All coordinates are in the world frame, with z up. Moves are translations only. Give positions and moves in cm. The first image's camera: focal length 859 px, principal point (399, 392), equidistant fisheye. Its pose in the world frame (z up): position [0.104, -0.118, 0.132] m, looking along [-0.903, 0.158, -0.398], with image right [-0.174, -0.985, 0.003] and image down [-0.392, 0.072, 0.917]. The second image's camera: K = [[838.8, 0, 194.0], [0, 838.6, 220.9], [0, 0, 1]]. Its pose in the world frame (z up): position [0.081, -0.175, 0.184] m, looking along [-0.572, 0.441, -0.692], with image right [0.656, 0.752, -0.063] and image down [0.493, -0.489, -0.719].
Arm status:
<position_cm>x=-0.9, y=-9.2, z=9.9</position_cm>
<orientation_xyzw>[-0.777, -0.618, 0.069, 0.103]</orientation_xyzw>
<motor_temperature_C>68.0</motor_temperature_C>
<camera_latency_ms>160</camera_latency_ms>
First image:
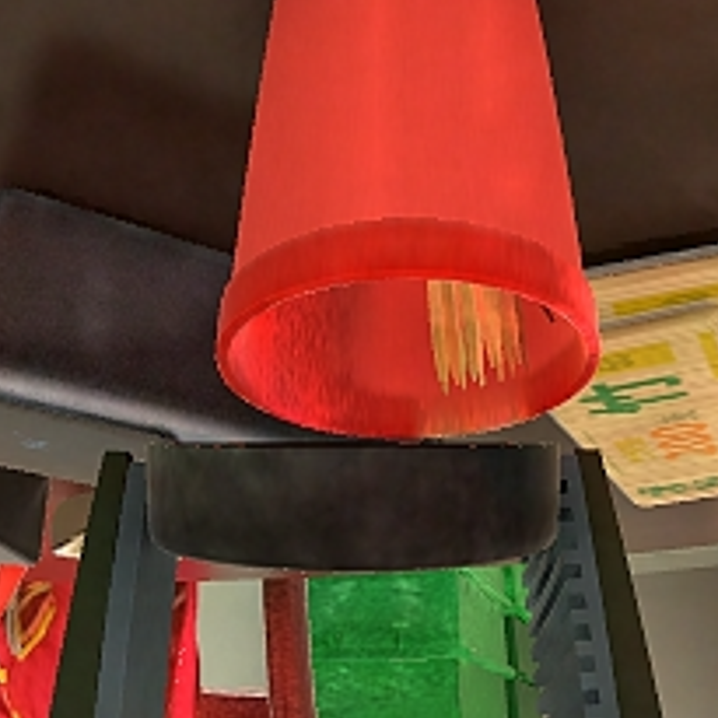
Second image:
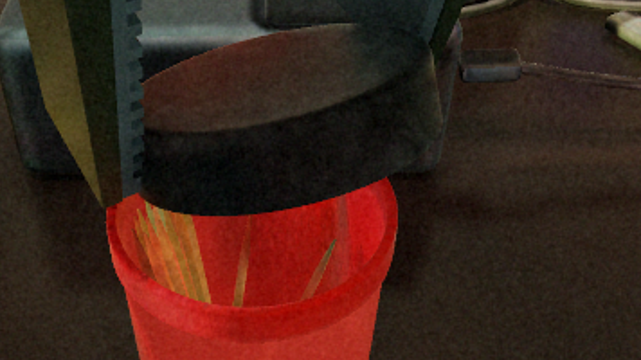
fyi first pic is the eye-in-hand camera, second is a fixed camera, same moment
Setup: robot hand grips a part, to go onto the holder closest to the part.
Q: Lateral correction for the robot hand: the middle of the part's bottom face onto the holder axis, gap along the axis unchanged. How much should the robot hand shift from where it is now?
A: x=-0.1, y=-0.7, z=0.0
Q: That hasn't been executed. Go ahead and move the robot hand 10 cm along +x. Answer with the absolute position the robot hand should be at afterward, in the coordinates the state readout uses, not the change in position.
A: x=9.1, y=-9.2, z=9.9
